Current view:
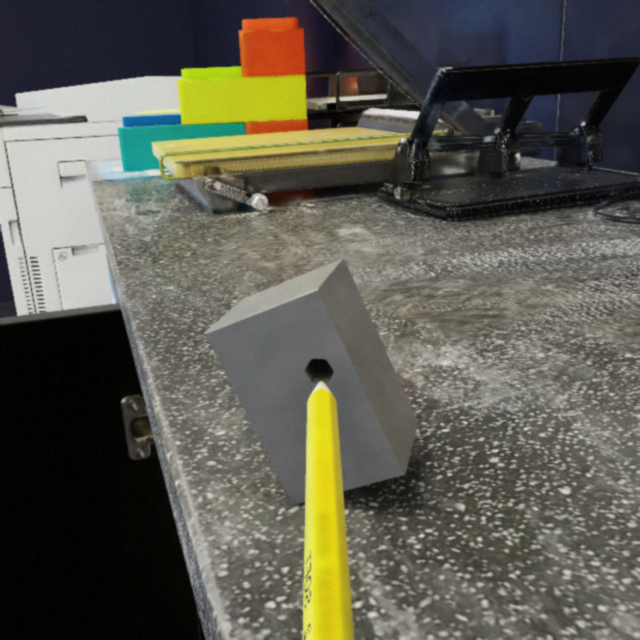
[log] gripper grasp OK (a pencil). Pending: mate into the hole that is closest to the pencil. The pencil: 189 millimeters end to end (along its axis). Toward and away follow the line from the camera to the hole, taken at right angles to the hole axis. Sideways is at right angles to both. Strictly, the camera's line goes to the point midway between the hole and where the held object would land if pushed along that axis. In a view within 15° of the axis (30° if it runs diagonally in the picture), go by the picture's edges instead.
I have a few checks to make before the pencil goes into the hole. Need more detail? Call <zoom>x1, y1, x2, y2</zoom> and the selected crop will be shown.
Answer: <zoom>230, 330, 380, 480</zoom>
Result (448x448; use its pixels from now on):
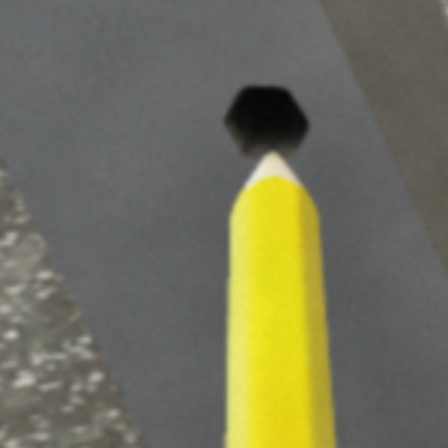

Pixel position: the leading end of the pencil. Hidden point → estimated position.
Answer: (272, 150)

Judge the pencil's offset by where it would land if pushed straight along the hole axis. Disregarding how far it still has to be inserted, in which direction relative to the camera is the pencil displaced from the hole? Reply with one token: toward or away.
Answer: toward

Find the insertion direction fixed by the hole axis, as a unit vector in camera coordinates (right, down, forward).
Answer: [0.24, -0.33, 0.91]

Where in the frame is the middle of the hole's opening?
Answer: (266, 123)

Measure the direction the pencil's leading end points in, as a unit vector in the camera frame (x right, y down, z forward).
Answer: [-0.01, -0.31, 0.95]

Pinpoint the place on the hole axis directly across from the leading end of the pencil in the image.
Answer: (237, 171)

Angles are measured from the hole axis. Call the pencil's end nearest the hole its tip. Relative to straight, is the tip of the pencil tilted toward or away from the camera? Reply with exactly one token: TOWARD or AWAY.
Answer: AWAY

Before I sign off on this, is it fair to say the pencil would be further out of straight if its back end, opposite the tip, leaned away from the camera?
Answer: No

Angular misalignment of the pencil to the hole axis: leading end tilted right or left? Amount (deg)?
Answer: left, 12°

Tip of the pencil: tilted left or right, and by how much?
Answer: Left by 12°

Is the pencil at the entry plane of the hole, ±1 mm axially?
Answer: no

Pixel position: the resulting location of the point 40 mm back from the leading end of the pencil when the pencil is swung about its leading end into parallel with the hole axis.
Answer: (141, 371)

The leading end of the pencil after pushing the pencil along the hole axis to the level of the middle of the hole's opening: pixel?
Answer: (300, 103)
